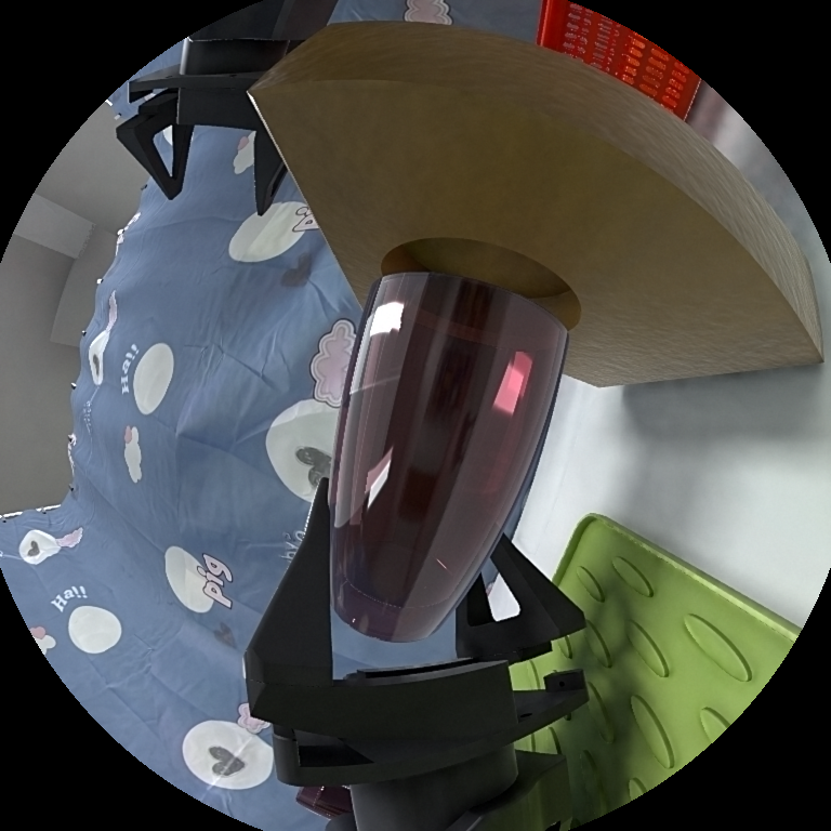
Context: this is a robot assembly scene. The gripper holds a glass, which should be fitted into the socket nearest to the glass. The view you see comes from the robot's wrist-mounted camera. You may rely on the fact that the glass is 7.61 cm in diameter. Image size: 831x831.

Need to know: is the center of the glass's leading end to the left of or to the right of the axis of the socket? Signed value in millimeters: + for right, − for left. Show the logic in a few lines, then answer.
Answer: Leading end at [468, 318], socket at [479, 298]
Gap along the axis ≈ 9.2 mm
Pushed straight in, it lands at [474, 297]
Its miss has a component of 5.0 px left
Scale that way ≈ 2.62 px/mm
Offset = 5.0 / 2.62 = 1.9 mm
Final answer: -1.9
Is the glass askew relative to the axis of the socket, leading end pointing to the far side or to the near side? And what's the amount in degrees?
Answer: 3 degrees to the near side
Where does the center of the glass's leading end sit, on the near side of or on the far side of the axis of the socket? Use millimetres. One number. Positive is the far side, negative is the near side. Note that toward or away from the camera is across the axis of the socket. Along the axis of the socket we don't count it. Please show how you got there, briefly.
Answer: Leading end at [468, 318], socket at [479, 298]
Gap along the axis ≈ 9.2 mm
Pushed straight in, it lands at [474, 297]
Its miss has a component of 0.9 px to the far side
Scale that way ≈ 1.01 px/mm
Offset = 0.9 / 1.01 = 0.9 mm
Final answer: 0.9
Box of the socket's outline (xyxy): [381, 237, 581, 337]
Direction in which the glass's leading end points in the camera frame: [0.26, -0.96, -0.06]
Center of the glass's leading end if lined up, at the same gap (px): [473, 319]
